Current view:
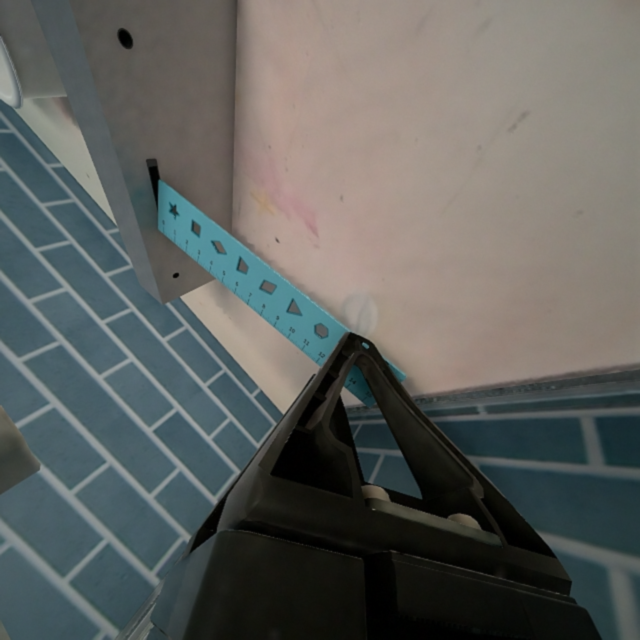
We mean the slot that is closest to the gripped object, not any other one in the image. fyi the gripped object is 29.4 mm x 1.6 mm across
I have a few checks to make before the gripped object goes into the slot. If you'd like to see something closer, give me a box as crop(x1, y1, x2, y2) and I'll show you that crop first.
crop(130, 110, 330, 310)
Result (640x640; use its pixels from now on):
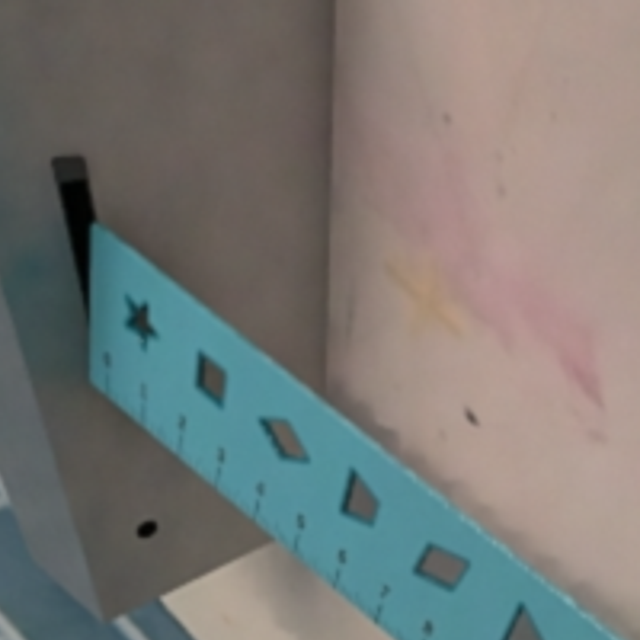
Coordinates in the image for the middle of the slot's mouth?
[93, 279]
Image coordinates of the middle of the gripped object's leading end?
[94, 306]
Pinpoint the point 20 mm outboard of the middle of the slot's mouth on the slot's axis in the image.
[170, 339]
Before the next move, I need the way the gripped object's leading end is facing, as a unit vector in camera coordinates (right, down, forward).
[-0.77, -0.62, 0.15]
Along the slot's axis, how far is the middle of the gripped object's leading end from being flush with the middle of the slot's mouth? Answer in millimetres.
1.5 mm
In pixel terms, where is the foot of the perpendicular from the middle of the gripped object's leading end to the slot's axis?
[99, 283]
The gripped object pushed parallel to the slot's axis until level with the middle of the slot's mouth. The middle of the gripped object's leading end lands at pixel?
[88, 302]
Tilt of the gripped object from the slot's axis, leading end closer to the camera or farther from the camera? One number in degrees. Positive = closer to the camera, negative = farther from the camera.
+1
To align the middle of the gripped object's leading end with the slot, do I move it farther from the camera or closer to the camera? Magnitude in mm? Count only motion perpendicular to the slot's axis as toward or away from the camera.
Closer, 1.9 mm
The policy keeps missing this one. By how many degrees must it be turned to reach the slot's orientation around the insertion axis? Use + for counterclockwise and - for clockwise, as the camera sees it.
12°
